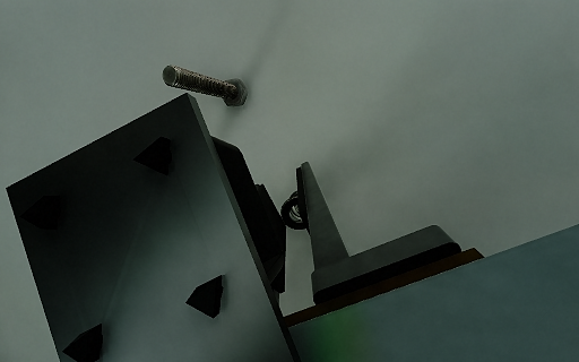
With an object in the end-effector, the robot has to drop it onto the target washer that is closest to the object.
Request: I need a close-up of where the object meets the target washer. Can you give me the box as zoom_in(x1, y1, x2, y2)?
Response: zoom_in(260, 150, 380, 270)
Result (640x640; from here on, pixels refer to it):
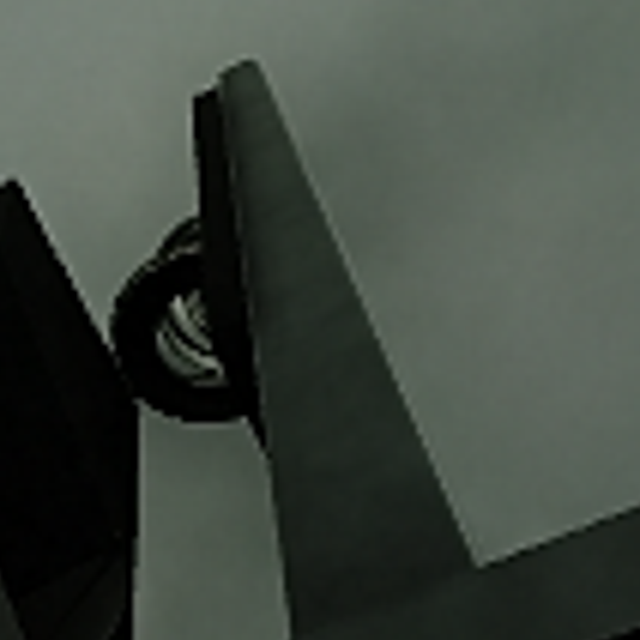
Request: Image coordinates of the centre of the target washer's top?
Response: [226, 295]
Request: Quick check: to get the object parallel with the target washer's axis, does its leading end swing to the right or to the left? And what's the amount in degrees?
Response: 19° right
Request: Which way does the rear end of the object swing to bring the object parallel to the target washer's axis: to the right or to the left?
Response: Left
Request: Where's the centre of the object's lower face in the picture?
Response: [206, 330]
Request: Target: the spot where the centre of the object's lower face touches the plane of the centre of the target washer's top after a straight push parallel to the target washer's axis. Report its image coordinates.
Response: [262, 282]
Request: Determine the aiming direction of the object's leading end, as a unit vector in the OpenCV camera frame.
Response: [0.01, -0.33, 0.94]
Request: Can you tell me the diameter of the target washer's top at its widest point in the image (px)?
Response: 169
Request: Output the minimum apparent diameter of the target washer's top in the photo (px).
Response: 155
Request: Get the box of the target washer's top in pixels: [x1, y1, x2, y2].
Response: [147, 212, 308, 376]
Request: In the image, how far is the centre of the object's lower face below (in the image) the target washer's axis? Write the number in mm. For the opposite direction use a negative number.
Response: -1.9
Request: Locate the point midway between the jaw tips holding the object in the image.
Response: [167, 254]
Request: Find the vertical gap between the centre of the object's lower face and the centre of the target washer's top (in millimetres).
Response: 21.3
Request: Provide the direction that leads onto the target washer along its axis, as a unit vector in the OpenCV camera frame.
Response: [0.33, -0.15, 0.93]
